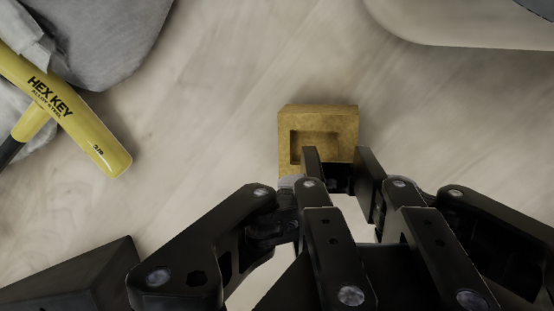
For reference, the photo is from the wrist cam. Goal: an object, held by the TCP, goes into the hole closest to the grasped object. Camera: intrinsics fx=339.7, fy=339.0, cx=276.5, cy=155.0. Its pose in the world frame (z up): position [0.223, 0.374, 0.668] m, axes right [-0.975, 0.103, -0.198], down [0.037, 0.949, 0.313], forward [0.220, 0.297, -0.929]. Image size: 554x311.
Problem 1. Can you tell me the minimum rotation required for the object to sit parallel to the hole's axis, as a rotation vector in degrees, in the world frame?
[-10, 13, 0]

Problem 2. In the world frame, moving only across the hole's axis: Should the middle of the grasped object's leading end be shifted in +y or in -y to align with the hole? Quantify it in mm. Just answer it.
-y, 11.6 mm

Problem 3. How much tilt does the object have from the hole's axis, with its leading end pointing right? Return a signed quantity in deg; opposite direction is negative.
-10

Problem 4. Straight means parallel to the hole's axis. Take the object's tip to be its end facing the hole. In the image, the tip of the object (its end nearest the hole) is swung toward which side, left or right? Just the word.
left

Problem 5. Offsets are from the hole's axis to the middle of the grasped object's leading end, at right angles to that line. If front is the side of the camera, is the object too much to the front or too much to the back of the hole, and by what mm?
Too much to the back, 8.6 mm.

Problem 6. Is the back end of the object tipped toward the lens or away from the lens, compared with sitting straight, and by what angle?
Toward the lens, 14°

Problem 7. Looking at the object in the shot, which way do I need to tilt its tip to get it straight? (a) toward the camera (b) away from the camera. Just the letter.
a

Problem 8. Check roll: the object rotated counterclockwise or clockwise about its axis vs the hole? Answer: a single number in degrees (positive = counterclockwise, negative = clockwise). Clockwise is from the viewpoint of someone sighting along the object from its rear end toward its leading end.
-1

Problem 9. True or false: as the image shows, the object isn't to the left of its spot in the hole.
True

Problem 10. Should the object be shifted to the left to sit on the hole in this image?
Yes

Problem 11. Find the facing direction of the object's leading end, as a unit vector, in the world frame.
[0.23, 0.18, -0.96]
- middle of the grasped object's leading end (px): (331, 177)
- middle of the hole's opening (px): (313, 148)
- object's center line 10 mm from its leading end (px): (334, 181)
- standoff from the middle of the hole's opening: 14.0 mm
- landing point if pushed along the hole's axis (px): (332, 167)
